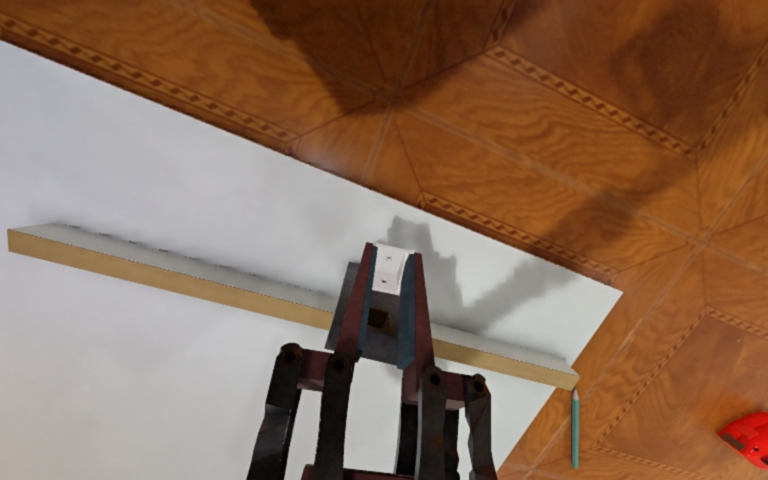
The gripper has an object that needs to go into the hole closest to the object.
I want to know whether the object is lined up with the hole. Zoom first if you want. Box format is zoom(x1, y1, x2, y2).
zoom(300, 220, 440, 360)
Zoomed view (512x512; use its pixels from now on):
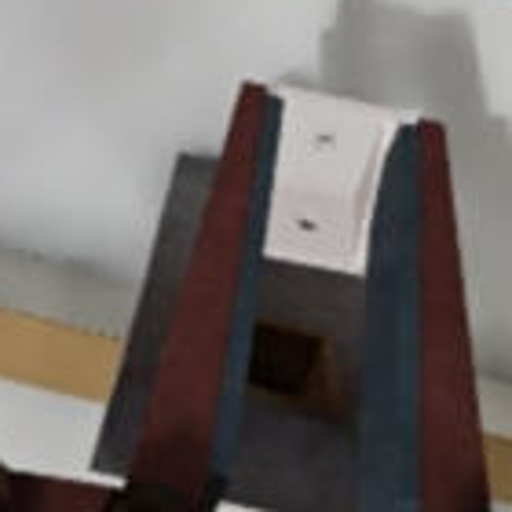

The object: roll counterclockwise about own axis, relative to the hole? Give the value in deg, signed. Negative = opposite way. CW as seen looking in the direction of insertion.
+1

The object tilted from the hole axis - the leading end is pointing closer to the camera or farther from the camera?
Farther

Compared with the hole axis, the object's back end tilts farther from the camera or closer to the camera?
Closer

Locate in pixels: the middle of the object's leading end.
x=306, y=219

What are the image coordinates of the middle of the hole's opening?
x=269, y=355

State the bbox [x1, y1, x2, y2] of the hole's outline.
[207, 310, 330, 405]

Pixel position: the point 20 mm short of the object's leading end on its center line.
x=333, y=144

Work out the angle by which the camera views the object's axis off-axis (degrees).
41°

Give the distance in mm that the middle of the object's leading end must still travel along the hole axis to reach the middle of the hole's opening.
28 mm

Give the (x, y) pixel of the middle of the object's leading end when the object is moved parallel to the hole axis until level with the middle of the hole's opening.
x=259, y=352

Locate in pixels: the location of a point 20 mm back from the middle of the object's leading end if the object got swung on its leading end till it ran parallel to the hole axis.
x=341, y=119
